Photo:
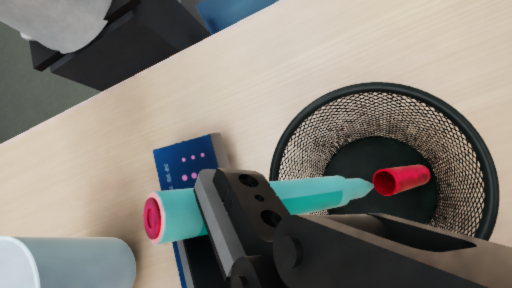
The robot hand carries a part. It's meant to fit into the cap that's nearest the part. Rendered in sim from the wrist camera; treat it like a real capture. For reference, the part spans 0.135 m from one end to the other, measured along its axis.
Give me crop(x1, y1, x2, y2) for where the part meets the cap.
crop(320, 130, 420, 230)
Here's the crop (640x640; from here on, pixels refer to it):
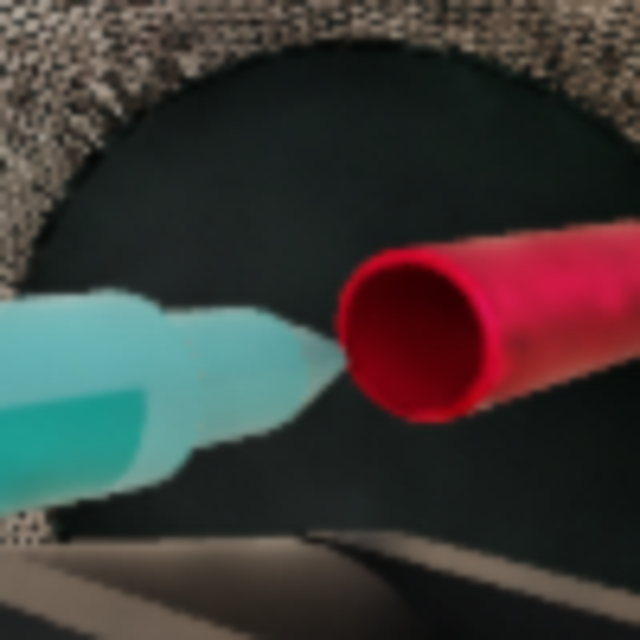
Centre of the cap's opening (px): [412, 336]
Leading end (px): [332, 357]
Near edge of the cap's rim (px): [479, 320]
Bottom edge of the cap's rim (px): [436, 408]
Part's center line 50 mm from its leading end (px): [9, 405]
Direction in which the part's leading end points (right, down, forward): [0.76, 0.02, 0.65]
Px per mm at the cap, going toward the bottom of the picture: 10.9
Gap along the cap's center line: 6.0 mm
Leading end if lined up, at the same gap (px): [376, 344]
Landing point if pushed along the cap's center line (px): [369, 349]

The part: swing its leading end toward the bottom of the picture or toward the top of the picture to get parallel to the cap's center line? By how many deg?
Up, 2°

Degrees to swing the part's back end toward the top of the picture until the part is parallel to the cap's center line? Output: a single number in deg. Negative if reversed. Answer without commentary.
-2

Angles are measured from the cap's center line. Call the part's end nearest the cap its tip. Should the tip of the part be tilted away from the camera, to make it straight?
No

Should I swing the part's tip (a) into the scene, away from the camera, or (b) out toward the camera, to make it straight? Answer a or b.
b

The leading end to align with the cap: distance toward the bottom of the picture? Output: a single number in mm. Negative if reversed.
-0.3

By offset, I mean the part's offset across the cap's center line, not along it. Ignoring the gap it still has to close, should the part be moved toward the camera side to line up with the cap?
Yes
